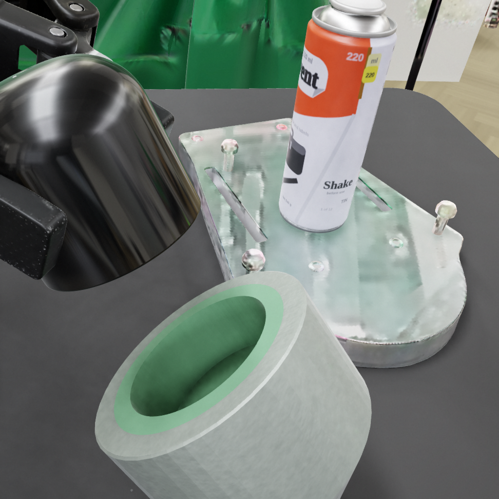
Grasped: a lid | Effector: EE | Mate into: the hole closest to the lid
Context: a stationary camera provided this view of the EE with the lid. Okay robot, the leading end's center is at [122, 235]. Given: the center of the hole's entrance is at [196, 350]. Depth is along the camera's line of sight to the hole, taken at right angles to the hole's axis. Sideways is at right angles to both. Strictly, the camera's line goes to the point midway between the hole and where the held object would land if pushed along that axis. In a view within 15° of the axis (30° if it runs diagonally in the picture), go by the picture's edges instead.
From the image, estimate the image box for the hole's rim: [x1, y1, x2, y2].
[130, 296, 265, 416]

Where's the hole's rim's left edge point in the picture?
[131, 404]

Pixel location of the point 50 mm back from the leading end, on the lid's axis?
[30, 82]

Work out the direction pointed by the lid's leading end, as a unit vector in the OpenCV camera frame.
[0.36, 0.79, 0.49]

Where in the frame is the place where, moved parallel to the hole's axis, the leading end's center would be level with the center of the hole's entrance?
[211, 349]

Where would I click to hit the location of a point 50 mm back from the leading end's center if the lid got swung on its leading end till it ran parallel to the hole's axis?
[11, 93]

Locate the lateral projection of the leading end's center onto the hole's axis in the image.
[109, 240]

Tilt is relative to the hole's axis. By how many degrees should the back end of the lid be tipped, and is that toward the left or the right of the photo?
6°, toward the left.

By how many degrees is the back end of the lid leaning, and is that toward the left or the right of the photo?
6°, toward the right.

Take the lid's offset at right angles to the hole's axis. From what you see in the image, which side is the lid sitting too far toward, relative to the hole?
The right

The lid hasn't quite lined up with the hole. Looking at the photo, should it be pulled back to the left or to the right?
It should be pulled back to the left.

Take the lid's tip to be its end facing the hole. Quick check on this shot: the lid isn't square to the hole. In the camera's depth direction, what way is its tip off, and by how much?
Away from the camera, 10°

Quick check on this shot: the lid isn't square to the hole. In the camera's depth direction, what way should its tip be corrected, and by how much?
Toward the camera, 10°

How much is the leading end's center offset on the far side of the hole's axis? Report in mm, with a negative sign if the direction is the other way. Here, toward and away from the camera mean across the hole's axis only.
-6

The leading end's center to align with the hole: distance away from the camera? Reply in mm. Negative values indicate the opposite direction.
6
